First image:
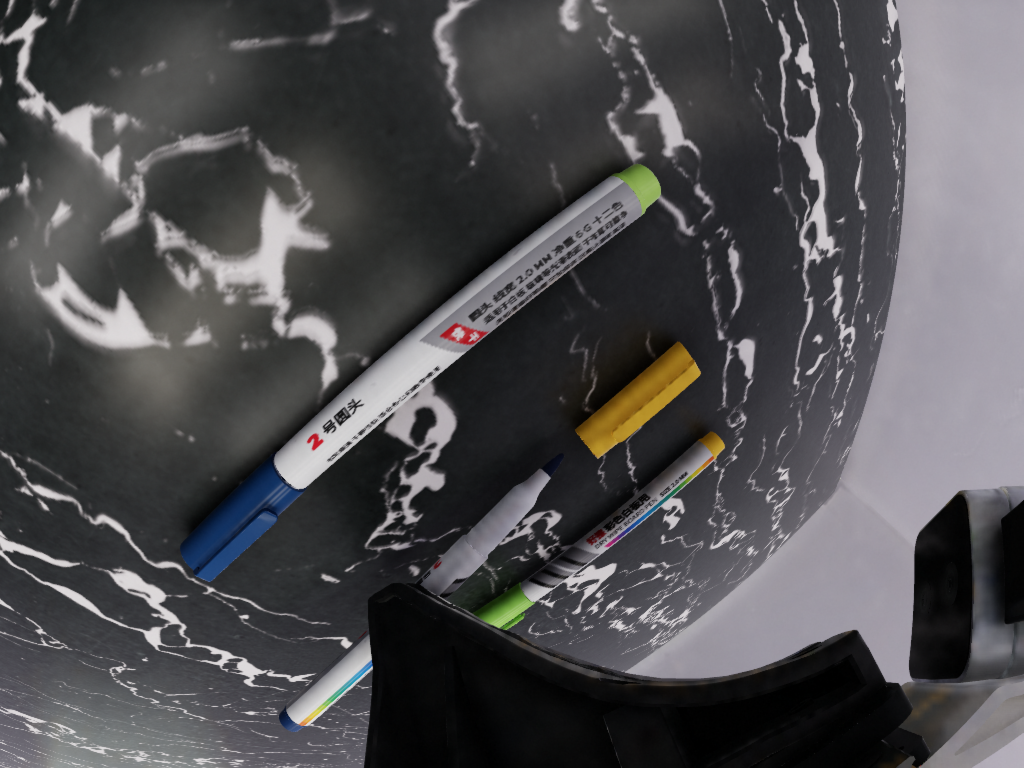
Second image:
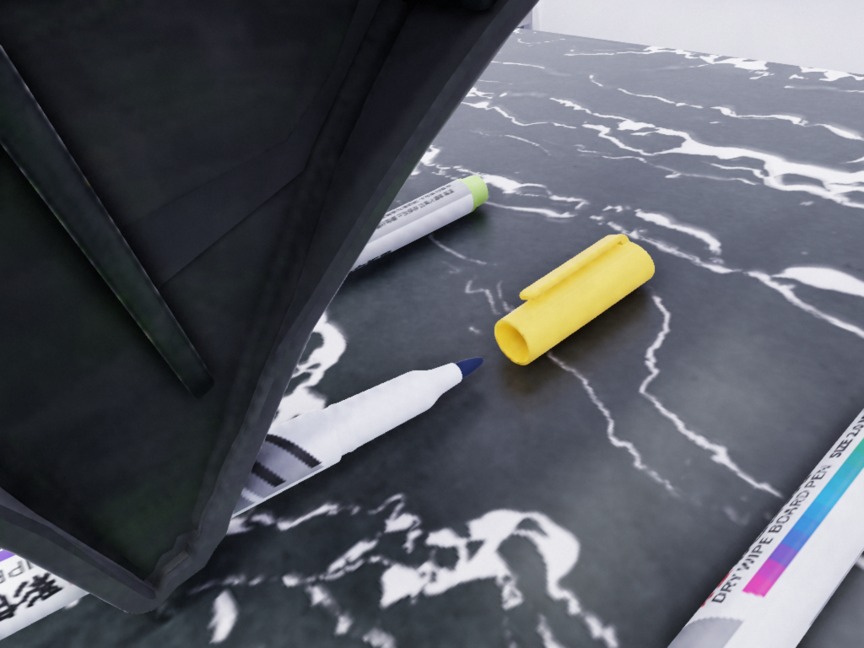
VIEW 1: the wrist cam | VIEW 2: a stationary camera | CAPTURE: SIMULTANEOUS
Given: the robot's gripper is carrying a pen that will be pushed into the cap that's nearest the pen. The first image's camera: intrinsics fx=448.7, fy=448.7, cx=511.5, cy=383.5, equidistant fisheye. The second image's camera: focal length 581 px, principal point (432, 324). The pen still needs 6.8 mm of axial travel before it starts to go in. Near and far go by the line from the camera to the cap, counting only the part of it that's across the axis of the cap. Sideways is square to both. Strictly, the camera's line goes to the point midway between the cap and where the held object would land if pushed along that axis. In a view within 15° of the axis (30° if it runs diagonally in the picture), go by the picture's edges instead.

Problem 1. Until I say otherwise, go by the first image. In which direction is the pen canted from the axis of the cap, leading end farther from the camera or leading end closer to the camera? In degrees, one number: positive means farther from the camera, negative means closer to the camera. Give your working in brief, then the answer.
If it were straight, the pen would be seen about 92° from end-on
It's seen about 86° from end-on
Its back end leans 92 - 86 = 6° closer to the camera, so its leading end points farther from the camera
Answer: +6

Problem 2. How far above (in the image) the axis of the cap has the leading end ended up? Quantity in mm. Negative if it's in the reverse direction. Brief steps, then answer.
Leading end at (563, 453), cap at (586, 444)
Gap along the axis ≈ 6.8 mm
Pushed straight in, it lands at (581, 439)
Its miss has a component of 7.0 px up in the image
Scale that way ≈ 3.45 px/mm
Offset = 7.0 / 3.45 = 2.0 mm
Answer: +2.0

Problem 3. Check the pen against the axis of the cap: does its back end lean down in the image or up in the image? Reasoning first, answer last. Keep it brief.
Leading end at (563, 453)
50 mm back along its center line: (445, 576)
If it were straight, that would be at (432, 552)
The difference has a component of 26.7 px down in the image
At about 3.33 px/mm, that's 26.7 / 3.33 = 8.0 mm
Its back end leans asin(8.0 / 50) = 9° that way, so its leading end points up in the image
Answer: Down

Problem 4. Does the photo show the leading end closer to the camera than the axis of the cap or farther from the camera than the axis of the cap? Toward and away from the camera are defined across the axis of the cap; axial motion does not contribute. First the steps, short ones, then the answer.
The first image: leading end at (563, 453), cap at (586, 444)
The second image: leading end at (482, 359), cap at (512, 343)
Let g be the gap along the axis, d the offset away from the first image's camera, and s the offset downward in the first image
s ≈ -2.0 mm
In the first image it looks 6.7 mm out along the axis: 1.0 g + 0.02 d = 6.7
In the second image it looks -0.7 mm across the axis (down is positive): 1.0 d - 0.08 s = -0.7
Solving: g = 6.7 mm, d = -0.9 mm
Answer: Closer
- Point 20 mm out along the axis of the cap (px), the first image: (531, 487)
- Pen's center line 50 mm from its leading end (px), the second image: (254, 470)
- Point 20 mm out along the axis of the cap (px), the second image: (439, 393)
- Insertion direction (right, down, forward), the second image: [0.76, -0.47, 0.44]
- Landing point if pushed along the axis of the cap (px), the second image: (506, 343)
